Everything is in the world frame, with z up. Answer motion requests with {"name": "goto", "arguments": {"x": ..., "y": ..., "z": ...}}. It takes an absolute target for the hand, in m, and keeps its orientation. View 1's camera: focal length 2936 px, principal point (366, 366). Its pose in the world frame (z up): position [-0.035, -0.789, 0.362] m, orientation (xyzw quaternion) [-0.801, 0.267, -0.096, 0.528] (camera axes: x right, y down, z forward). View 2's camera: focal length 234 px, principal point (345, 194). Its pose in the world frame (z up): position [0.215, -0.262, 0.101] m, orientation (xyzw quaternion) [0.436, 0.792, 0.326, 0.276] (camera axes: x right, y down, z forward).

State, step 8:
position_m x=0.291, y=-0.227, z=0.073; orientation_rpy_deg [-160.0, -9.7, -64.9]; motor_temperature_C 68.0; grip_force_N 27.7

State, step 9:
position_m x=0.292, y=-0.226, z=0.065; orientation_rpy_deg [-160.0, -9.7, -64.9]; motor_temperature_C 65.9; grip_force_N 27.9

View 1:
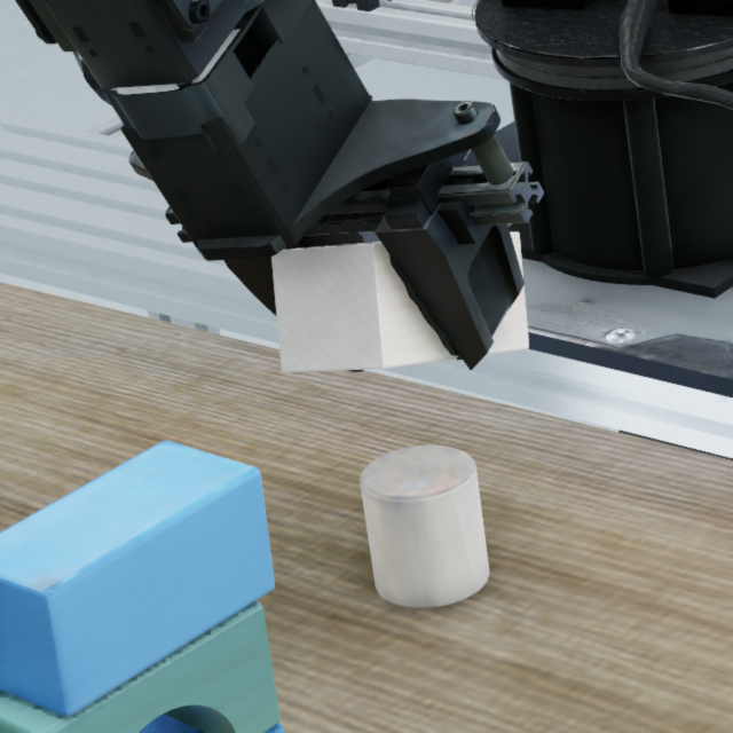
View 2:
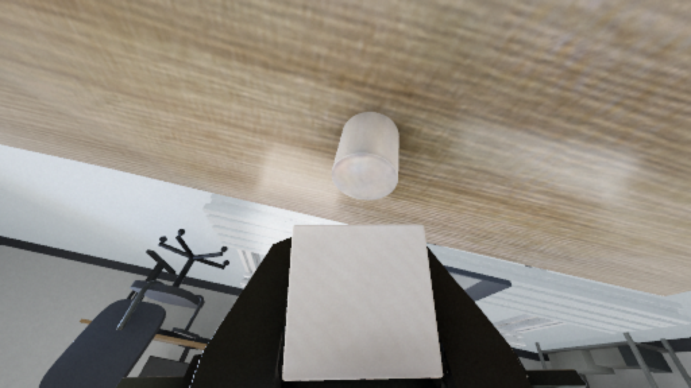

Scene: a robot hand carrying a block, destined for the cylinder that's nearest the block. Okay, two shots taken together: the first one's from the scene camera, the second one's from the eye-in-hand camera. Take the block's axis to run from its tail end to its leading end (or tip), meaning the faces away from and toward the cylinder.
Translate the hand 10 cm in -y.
{"name": "goto", "arguments": {"x": 0.292, "y": -0.326, "z": 0.065}}
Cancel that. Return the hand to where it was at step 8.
{"name": "goto", "arguments": {"x": 0.291, "y": -0.227, "z": 0.073}}
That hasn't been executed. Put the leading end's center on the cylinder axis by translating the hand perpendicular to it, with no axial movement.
{"name": "goto", "arguments": {"x": 0.291, "y": -0.224, "z": 0.065}}
